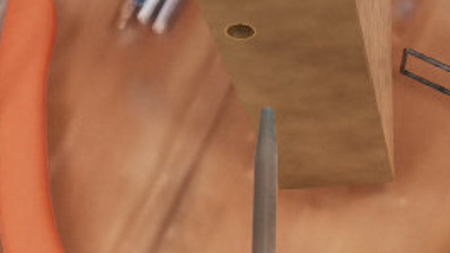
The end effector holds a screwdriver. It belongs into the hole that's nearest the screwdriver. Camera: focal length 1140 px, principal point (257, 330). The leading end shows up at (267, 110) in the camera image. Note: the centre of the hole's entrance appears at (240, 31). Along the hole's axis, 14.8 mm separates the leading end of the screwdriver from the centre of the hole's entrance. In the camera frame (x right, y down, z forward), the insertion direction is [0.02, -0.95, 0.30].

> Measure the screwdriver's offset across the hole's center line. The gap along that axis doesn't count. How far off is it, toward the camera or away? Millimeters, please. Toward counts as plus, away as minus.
-3.1 mm
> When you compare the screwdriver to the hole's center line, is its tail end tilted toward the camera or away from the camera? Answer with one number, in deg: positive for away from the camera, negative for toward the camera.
-2
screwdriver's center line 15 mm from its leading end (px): (265, 182)
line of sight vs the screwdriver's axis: 60 degrees
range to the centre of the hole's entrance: 22.3 cm
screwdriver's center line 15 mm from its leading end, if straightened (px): (265, 183)
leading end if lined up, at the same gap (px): (238, 101)
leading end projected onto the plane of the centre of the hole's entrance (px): (268, 41)
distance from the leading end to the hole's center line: 6.2 mm
